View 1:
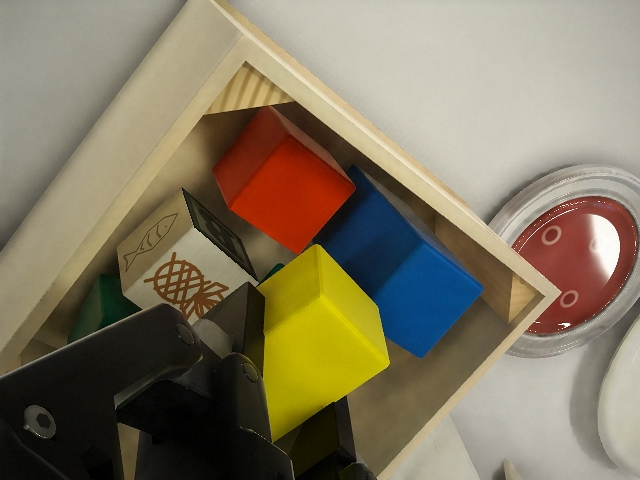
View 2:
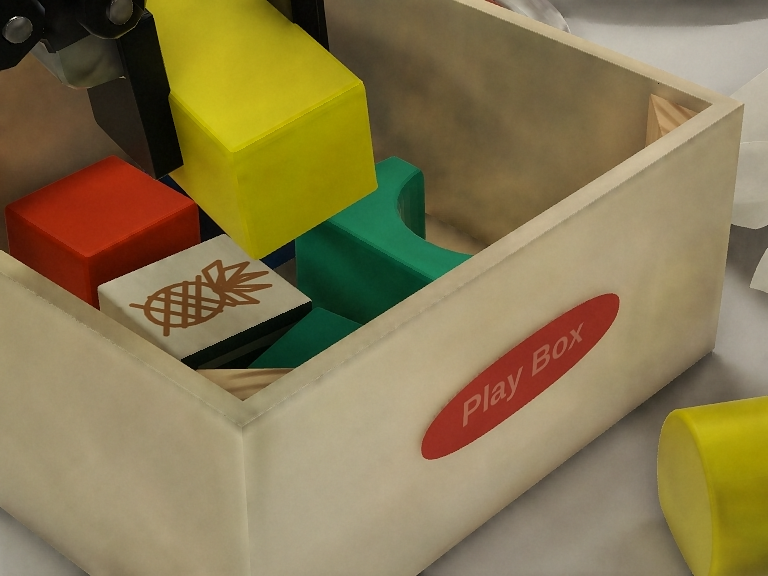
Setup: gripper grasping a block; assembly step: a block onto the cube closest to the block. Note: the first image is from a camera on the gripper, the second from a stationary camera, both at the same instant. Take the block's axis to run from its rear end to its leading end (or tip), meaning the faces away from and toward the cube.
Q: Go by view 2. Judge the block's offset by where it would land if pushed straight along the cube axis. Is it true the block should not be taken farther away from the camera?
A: Yes
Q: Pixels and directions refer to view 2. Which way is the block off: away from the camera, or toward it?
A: away
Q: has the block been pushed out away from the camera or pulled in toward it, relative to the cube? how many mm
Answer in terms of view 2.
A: pushed out away from the camera, 17 mm
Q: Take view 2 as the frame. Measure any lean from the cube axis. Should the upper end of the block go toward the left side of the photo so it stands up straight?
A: No
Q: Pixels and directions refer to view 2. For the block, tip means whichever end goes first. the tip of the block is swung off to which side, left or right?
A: right
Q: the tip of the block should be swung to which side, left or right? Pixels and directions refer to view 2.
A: left
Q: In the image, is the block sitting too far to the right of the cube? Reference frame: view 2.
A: Yes
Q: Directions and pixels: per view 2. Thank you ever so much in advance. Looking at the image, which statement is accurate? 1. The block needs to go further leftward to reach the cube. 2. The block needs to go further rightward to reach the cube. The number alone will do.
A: 1
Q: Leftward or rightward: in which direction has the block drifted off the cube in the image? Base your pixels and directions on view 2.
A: Rightward
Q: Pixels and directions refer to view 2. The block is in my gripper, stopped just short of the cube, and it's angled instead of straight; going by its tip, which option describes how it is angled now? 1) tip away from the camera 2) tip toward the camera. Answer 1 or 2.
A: 1
